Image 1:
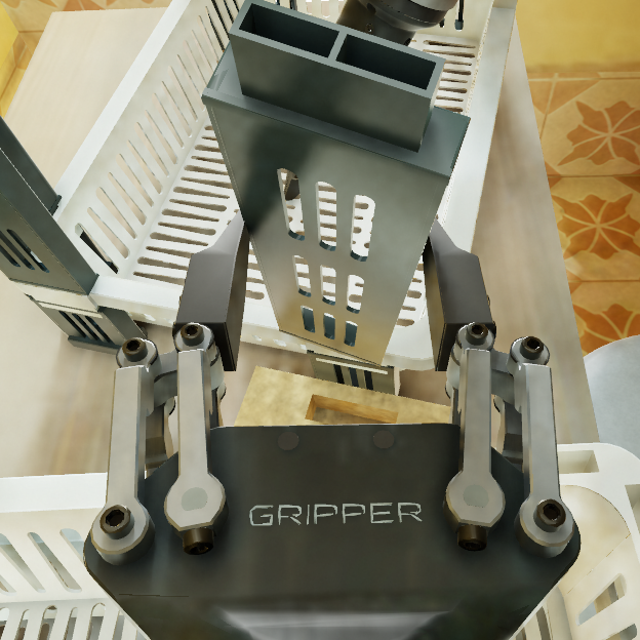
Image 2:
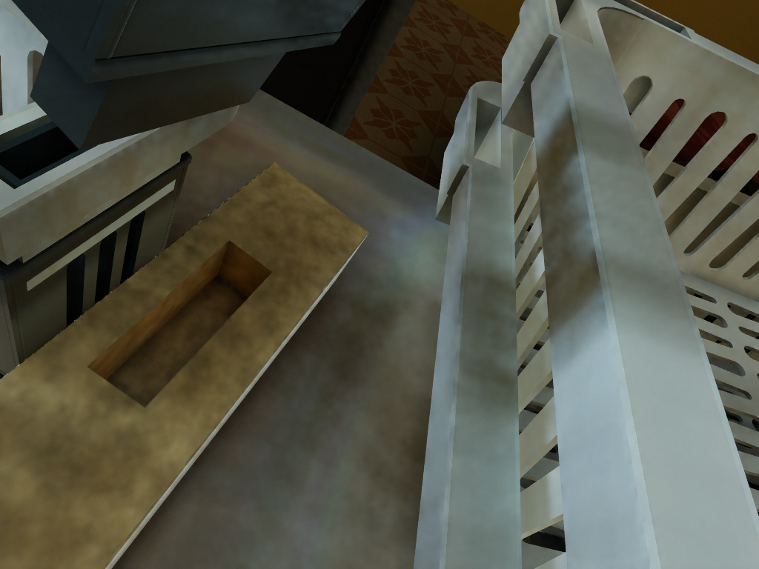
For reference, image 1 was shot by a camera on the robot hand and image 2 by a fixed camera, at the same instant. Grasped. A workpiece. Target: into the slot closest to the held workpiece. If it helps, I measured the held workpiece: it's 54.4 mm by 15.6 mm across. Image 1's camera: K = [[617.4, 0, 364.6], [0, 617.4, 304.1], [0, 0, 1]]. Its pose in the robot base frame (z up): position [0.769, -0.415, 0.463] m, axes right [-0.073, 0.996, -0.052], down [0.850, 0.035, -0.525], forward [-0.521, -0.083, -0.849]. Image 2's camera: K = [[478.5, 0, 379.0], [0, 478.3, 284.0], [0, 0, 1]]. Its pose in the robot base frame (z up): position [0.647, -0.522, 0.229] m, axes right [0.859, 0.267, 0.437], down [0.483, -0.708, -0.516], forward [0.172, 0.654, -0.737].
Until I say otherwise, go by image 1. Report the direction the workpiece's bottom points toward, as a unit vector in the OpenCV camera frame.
[-0.05, 0.29, 0.96]

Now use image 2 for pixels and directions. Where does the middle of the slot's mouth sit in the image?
(192, 312)

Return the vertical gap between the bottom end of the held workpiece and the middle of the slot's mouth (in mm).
69.2 mm

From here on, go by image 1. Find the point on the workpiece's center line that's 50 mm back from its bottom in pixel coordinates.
(334, 317)

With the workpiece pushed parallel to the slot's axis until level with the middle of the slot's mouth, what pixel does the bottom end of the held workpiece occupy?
(344, 394)

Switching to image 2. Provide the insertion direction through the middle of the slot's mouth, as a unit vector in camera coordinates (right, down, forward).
[-0.44, 0.52, 0.74]

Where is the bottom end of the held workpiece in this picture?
(161, 99)

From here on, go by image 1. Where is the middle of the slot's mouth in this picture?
(351, 415)

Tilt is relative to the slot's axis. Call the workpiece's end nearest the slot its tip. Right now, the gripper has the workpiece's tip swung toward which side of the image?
Left

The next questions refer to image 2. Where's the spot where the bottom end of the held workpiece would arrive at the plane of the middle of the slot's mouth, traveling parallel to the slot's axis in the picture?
(135, 303)

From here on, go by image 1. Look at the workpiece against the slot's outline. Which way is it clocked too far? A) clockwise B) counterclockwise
A

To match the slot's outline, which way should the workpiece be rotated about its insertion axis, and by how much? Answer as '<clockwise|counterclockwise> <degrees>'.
counterclockwise 5

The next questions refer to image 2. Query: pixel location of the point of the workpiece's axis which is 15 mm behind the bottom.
(202, 29)

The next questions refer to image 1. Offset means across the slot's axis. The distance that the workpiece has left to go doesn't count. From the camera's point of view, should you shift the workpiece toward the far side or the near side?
The near side

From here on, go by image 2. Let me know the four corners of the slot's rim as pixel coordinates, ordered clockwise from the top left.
(86, 366), (229, 240), (272, 272), (144, 407)

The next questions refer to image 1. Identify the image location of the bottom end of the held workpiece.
(334, 343)

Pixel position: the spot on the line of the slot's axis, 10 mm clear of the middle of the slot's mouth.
(350, 409)

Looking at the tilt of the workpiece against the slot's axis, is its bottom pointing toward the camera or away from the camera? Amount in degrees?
away, 16°

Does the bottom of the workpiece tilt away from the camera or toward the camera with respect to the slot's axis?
away

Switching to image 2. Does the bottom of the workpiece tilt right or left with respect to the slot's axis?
left

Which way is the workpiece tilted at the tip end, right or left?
Left
